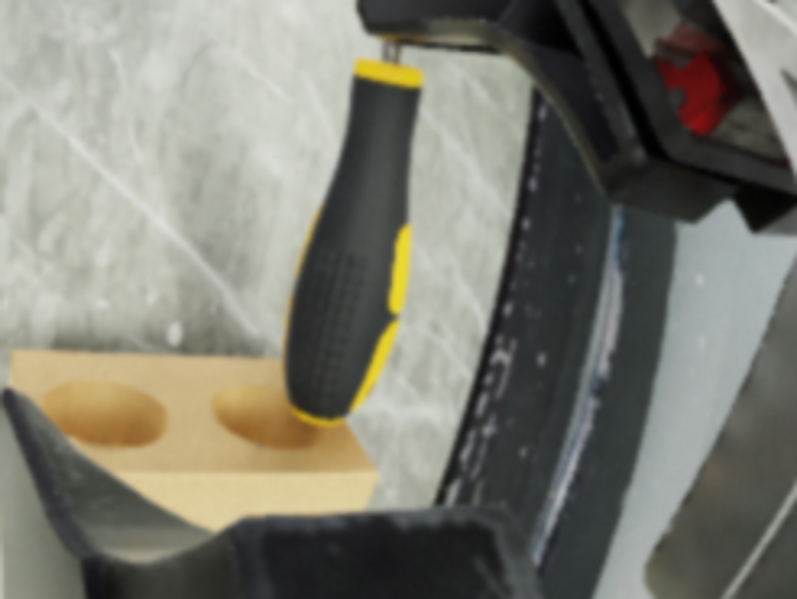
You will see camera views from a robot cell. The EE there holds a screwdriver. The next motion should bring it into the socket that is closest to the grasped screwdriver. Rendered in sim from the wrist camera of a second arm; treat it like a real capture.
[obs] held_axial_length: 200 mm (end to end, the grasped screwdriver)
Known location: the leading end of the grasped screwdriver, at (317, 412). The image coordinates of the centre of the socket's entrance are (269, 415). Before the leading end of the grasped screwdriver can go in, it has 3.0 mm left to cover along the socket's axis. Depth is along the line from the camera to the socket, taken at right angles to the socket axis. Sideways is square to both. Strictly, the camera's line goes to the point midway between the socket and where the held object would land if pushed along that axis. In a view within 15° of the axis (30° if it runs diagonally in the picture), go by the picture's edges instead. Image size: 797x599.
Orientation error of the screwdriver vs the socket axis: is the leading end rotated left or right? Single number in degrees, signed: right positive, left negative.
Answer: 1
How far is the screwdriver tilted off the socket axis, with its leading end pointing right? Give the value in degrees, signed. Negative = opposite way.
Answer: 1
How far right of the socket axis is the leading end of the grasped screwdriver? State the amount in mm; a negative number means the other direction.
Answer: 13.7
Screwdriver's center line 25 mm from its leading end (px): (337, 336)
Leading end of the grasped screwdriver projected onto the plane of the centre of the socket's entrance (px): (314, 420)
